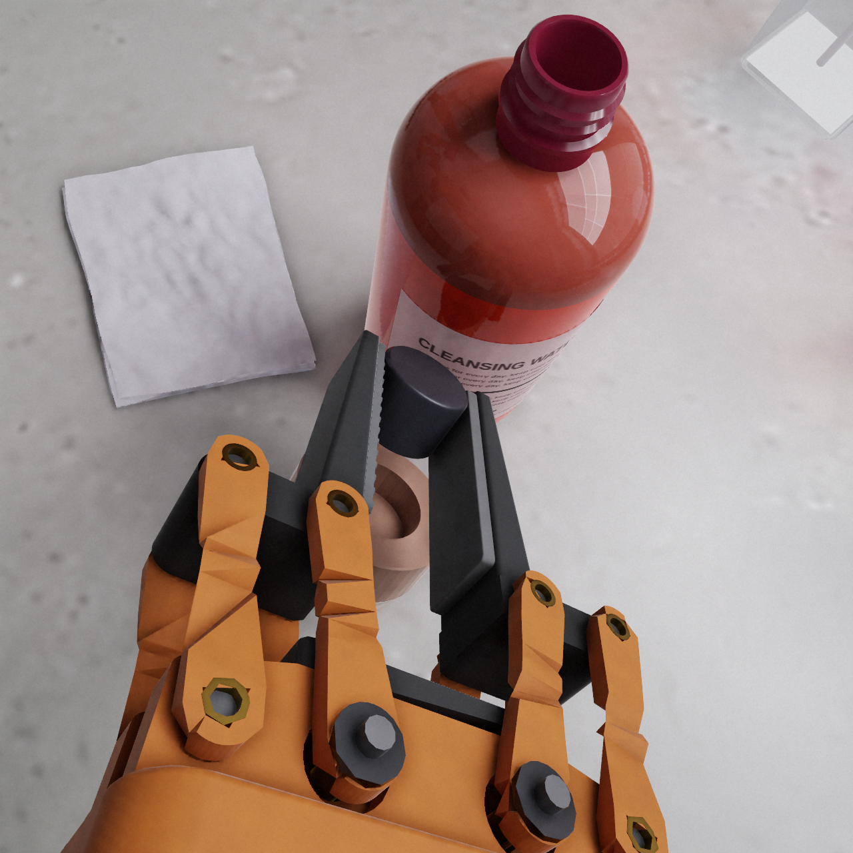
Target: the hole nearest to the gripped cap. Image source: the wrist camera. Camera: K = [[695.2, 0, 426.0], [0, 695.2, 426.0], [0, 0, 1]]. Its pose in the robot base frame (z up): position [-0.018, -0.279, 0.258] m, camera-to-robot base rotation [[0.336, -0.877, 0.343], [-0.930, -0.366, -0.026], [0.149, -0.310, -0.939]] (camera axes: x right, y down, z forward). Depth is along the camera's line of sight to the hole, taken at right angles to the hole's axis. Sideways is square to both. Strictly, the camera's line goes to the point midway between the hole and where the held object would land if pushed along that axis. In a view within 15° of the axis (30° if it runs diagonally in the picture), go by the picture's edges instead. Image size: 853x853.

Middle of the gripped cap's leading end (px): [393, 426]
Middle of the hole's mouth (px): [377, 497]
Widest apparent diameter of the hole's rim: 100 px
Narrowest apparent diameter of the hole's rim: 65 px
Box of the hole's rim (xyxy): [331, 460, 420, 538]
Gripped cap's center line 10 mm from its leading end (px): [412, 399]
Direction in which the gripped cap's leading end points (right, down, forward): [-0.54, 0.73, 0.43]
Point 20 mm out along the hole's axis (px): [408, 453]
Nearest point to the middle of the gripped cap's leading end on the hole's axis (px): [418, 439]
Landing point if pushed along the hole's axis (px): [352, 486]

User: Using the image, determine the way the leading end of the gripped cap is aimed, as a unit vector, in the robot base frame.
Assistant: [-0.67, 0.22, -0.71]

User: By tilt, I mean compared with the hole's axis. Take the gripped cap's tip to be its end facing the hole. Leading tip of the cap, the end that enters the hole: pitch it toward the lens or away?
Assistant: Away

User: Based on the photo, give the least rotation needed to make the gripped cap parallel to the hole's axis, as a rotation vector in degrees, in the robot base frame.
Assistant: [-3, -7, 0]

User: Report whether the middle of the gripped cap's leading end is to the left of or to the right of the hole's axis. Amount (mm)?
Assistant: Left, 7.8 mm

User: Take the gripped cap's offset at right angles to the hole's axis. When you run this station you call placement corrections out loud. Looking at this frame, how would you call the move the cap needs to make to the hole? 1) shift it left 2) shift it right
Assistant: 2
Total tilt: 8 degrees
